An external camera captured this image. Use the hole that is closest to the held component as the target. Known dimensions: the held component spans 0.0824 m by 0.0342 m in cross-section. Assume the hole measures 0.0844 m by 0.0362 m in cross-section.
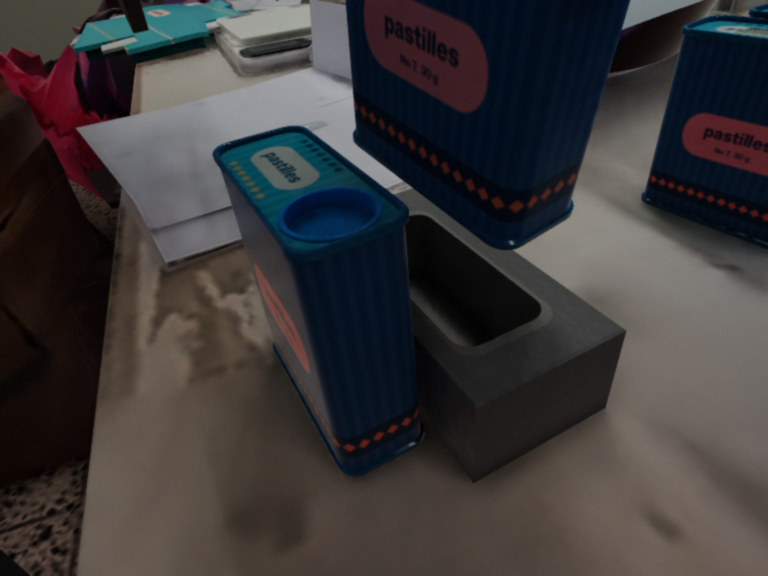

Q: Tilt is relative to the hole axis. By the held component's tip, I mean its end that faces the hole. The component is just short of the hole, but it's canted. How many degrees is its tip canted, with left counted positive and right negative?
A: +4.0°
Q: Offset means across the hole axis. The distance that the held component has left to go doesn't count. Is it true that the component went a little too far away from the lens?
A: Yes
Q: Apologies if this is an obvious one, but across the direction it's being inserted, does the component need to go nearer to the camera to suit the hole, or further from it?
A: nearer
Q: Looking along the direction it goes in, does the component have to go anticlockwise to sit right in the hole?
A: No
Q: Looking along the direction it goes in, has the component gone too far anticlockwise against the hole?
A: Yes
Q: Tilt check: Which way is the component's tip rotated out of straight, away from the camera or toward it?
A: The tip is rotated 9.4° away from the camera.
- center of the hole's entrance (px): (438, 269)
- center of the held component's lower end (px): (452, 171)
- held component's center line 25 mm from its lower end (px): (458, 103)
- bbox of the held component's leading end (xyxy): [356, 112, 570, 251]
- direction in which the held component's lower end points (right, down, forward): [0.03, 0.67, 0.74]
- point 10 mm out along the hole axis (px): (438, 248)
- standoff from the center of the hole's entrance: 39.8 mm
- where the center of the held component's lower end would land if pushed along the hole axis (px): (453, 265)
